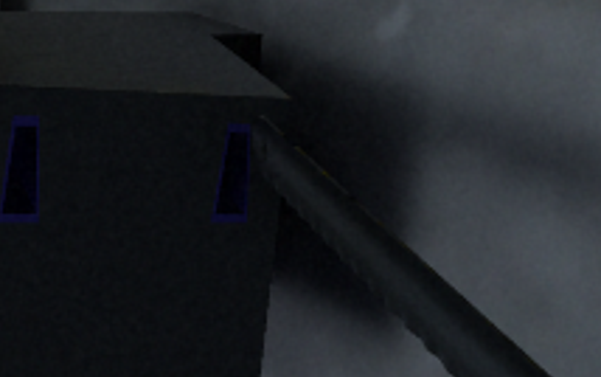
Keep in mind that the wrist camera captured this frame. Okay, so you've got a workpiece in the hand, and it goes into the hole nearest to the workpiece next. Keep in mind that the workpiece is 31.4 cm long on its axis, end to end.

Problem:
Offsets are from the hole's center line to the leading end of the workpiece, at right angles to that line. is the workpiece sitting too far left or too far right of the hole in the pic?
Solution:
too far right
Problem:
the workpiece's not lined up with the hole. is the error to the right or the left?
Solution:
to the right
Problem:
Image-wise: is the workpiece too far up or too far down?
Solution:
Too far up
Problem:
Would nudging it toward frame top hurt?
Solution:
Yes
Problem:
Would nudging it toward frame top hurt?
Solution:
Yes
